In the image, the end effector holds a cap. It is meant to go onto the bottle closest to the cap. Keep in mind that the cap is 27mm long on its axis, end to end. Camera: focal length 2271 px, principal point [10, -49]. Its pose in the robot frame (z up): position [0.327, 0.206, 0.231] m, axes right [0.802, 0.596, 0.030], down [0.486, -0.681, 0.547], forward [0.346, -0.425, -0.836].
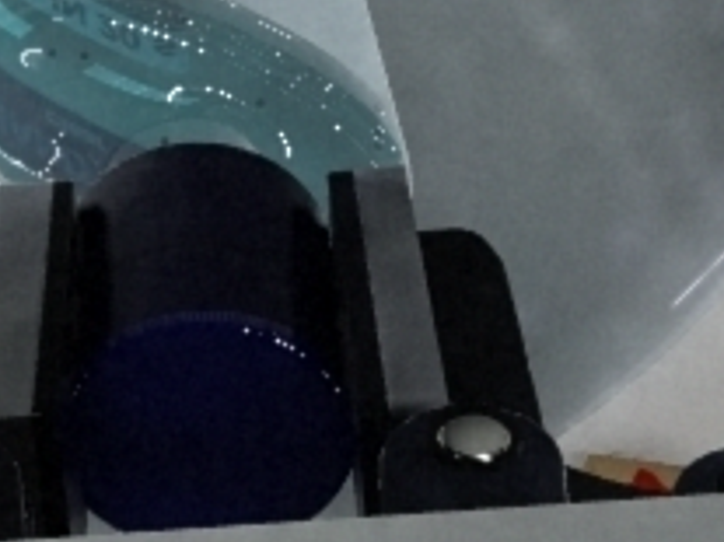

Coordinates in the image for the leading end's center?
[197, 251]
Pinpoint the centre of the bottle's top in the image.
[187, 183]
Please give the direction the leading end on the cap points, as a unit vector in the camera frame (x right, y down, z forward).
[0.04, -0.47, 0.88]
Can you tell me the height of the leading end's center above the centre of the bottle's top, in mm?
11.9 mm
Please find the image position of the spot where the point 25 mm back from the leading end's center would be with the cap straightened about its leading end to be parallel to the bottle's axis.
[227, 454]
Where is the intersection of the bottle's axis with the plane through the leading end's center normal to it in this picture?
[199, 266]
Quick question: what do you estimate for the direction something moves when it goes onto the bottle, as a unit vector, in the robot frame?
[0.00, 0.00, -1.00]
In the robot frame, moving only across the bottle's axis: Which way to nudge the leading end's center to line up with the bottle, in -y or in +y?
-y
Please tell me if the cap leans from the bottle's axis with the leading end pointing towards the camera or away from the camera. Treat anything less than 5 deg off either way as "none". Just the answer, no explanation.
Away
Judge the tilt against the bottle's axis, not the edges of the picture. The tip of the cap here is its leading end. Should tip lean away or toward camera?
toward
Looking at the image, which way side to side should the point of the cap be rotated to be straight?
Left
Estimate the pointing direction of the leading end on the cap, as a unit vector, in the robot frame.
[0.12, -0.03, -0.99]
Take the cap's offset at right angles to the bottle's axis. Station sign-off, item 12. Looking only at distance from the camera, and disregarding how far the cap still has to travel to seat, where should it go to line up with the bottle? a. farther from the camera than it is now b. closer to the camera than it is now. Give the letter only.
a
